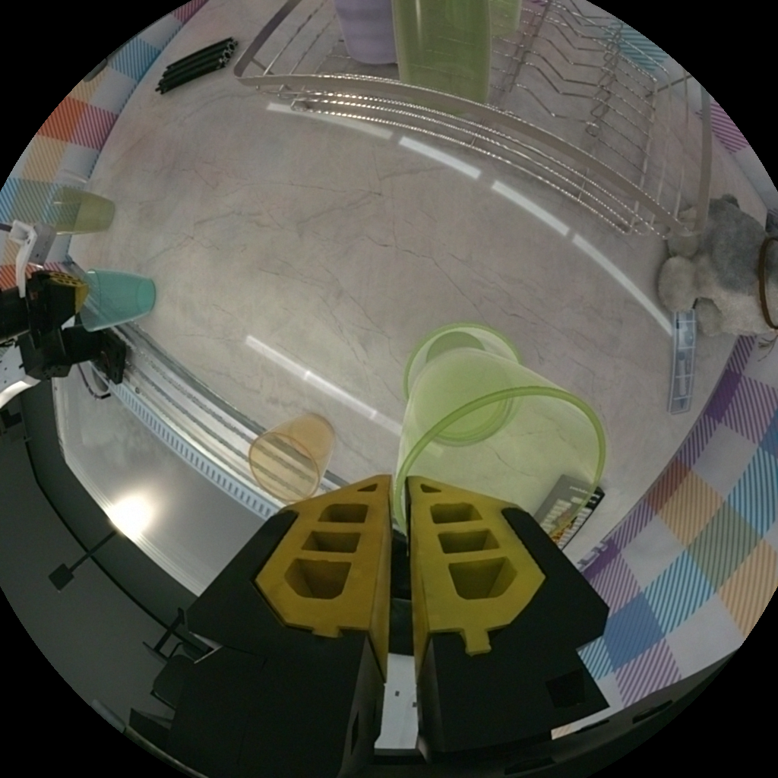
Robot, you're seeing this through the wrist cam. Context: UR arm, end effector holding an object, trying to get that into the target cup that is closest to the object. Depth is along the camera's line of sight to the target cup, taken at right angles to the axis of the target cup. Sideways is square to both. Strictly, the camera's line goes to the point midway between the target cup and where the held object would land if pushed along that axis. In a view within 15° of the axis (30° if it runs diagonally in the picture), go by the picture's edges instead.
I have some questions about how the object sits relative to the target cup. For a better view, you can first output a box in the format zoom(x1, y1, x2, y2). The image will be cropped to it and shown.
zoom(280, 220, 580, 520)
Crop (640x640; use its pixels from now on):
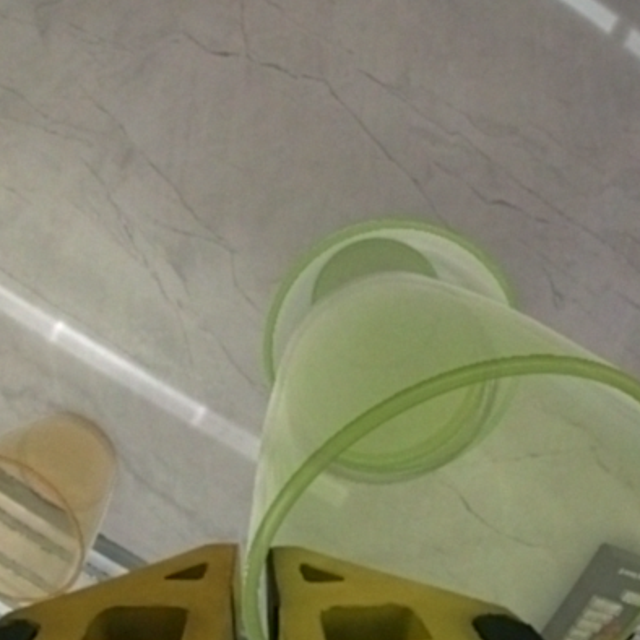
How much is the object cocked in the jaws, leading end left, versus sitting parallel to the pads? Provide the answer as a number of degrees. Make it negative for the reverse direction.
1
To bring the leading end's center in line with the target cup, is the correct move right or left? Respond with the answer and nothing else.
right
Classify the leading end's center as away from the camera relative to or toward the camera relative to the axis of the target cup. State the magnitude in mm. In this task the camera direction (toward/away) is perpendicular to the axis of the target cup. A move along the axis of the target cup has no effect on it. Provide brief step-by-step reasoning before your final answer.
Leading end at (385, 372), target cup at (396, 355)
Gap along the axis ≈ 36.7 mm
Pushed straight in, it lands at (375, 337)
Its miss has a component of 23.4 px toward the camera
Scale that way ≈ 3.14 px/mm
Offset = 23.4 / 3.14 = 7.5 mm
=> 7.5 mm toward
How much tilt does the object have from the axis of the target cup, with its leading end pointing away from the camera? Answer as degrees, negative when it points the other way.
-9
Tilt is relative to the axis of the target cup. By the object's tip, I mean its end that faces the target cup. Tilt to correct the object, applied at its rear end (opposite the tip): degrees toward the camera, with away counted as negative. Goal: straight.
9°
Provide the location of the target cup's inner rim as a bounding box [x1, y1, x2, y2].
[271, 228, 517, 470]
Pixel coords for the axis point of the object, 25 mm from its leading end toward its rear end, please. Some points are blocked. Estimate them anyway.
(409, 419)
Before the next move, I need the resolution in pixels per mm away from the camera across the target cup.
3.1
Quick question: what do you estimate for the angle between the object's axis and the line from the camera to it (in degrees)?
27
